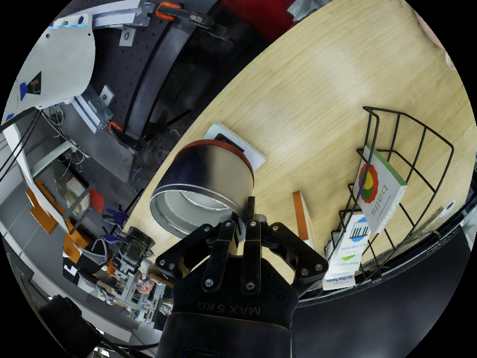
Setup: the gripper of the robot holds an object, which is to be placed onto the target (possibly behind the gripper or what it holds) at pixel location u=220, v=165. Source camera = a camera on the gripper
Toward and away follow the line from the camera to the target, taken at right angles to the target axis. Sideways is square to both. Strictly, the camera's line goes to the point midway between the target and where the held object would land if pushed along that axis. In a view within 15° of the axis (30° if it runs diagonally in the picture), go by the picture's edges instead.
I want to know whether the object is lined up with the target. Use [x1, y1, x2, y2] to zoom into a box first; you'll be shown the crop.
[150, 90, 300, 240]
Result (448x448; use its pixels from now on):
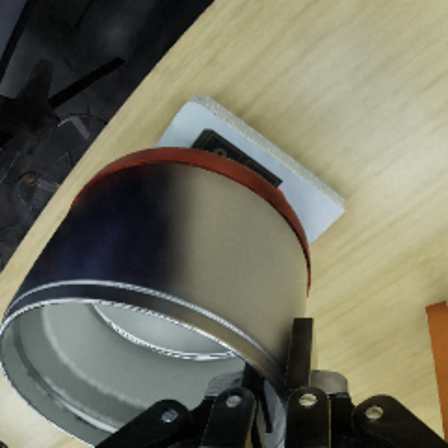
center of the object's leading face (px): [189, 249]
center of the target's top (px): [210, 224]
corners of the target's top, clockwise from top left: [189, 94], [345, 211], [227, 324], [95, 237]
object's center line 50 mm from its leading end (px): [160, 331]
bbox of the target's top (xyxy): [95, 94, 345, 324]
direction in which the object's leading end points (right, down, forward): [0.13, -0.68, 0.72]
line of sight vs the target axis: 35°
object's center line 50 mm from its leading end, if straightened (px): [157, 321]
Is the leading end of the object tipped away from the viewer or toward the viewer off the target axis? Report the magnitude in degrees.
toward, 6°
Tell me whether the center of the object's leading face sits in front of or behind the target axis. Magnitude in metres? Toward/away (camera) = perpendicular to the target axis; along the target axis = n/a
behind, 0.0044 m
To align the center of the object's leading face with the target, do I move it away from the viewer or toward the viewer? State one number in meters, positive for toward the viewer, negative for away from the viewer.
+0.0044
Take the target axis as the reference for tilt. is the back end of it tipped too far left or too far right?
right
